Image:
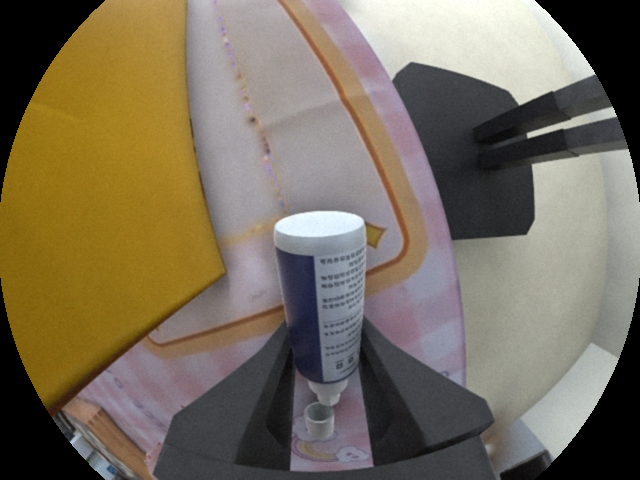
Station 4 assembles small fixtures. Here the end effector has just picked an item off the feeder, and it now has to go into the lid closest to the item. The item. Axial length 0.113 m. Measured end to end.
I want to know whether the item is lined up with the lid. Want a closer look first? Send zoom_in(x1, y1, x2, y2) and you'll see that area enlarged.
zoom_in(270, 330, 380, 440)
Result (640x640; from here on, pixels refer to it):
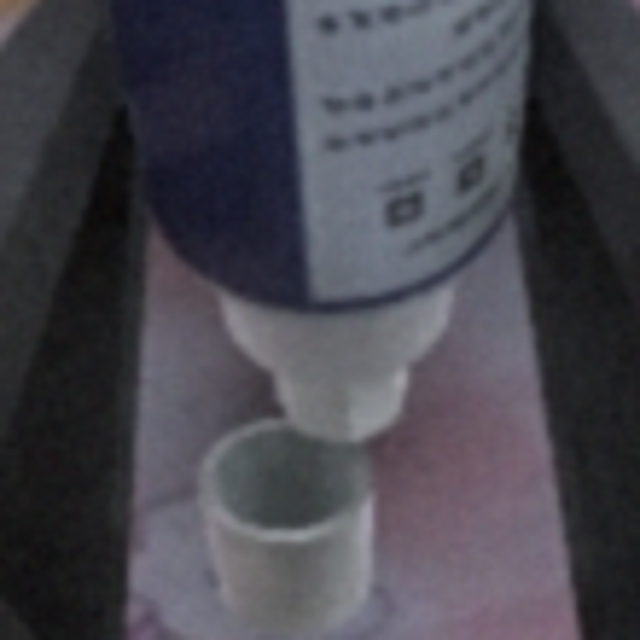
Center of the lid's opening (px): (286, 477)
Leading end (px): (342, 391)
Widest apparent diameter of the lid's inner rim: 147 px
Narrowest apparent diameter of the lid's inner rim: 104 px
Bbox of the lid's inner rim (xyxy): [213, 427, 360, 530]
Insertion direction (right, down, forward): [0.05, 0.99, 0.13]
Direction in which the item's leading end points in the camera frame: [0.05, 0.93, 0.36]
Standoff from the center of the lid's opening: 4.7 mm
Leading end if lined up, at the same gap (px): (283, 451)
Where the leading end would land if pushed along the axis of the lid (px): (343, 417)

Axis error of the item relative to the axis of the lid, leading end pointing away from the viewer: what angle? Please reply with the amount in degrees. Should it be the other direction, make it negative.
13.9

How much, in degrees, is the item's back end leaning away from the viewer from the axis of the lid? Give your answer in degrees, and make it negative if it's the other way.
-13.9

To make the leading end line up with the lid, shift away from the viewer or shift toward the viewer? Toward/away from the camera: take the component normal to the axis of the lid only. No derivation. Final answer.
Toward

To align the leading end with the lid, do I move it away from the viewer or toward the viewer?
Toward
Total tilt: 13.9 degrees
